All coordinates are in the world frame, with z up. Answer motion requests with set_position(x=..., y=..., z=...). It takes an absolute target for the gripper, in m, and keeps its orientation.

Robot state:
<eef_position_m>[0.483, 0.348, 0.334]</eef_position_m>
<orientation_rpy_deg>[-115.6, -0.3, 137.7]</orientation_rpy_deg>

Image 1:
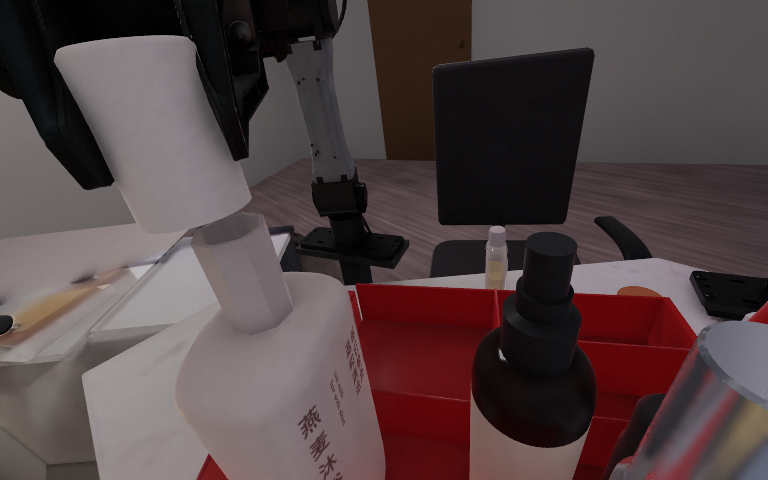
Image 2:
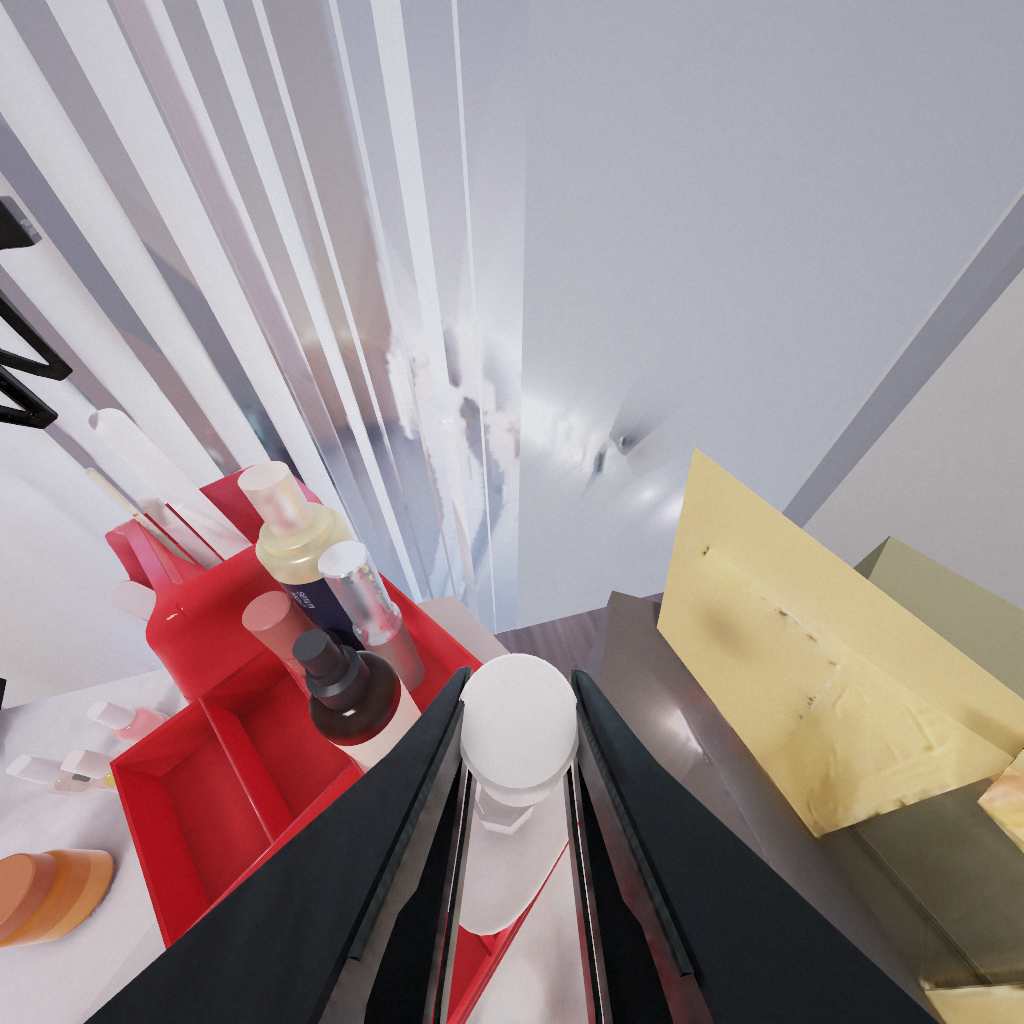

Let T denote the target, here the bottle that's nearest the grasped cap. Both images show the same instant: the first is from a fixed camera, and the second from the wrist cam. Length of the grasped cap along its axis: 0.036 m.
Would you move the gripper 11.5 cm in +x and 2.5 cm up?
set_position(x=0.598, y=0.348, z=0.359)
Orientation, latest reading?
[-115.6, -0.3, 137.7]
